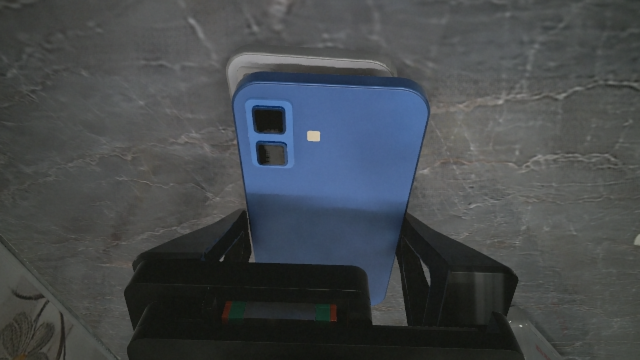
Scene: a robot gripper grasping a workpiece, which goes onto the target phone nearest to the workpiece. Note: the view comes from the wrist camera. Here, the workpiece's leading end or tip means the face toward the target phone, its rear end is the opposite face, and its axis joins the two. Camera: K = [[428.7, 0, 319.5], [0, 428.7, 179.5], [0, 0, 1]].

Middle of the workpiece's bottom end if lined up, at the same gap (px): (305, 217)
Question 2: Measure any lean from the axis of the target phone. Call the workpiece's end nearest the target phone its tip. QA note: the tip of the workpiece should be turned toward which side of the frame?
Right
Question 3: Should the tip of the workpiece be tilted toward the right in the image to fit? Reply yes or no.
yes
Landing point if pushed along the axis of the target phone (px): (331, 175)
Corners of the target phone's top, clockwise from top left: (219, 49), (402, 61), (369, 264), (258, 252)
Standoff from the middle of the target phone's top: 23.2 mm
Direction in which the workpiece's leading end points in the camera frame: [0.05, -0.70, 0.71]
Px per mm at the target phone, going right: 1.9
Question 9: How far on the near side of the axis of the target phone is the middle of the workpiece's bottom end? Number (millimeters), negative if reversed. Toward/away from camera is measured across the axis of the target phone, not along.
7.1
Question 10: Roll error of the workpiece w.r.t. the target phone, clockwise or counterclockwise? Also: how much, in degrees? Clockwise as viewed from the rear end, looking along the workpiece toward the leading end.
Clockwise, 0.8°
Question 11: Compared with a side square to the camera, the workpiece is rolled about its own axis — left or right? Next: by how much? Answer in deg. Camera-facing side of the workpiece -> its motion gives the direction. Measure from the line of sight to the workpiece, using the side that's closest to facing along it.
Left, 0.6°
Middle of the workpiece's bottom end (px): (325, 211)
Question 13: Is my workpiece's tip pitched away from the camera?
Yes.
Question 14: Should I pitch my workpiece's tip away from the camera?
No.
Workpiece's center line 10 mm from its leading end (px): (325, 228)
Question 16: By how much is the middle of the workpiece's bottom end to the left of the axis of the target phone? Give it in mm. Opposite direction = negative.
-9.1
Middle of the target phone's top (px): (312, 181)
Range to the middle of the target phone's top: 22.3 cm
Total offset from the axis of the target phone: 11.5 mm
